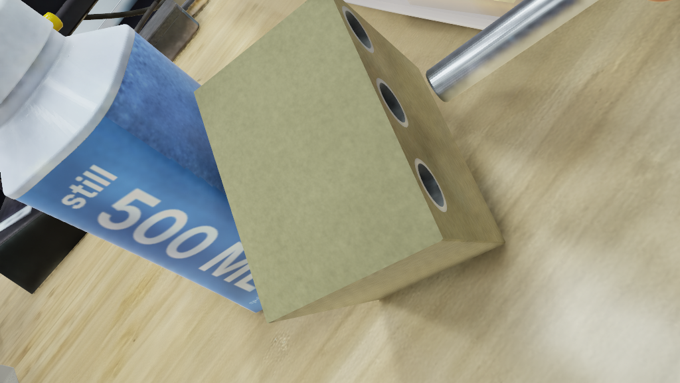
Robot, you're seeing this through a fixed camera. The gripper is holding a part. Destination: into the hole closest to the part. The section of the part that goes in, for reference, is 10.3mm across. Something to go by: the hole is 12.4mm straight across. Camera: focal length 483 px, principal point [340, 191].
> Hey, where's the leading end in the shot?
[435, 87]
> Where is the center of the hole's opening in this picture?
[392, 102]
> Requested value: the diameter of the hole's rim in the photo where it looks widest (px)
46 px
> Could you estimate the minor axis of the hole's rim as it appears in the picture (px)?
11 px
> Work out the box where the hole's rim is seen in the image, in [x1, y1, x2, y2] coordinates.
[379, 82, 405, 122]
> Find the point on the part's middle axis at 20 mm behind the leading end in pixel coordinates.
[501, 41]
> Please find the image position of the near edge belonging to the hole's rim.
[387, 105]
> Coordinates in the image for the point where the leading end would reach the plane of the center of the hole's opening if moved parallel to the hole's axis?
[402, 108]
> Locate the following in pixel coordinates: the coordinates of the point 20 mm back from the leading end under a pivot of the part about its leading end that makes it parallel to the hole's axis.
[504, 44]
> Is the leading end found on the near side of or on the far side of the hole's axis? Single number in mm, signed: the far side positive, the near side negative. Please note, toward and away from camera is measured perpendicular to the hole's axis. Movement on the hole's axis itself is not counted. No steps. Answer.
6
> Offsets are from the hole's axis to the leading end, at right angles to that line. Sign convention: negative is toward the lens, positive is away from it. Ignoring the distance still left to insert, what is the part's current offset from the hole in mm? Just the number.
6
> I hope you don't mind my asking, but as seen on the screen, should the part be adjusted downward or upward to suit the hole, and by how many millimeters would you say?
Upward, 3 mm
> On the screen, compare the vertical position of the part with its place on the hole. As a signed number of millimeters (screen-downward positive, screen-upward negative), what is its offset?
+3 mm
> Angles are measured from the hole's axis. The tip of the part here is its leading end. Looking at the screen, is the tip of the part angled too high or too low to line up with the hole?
Too low
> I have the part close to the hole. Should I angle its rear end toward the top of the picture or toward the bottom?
Bottom
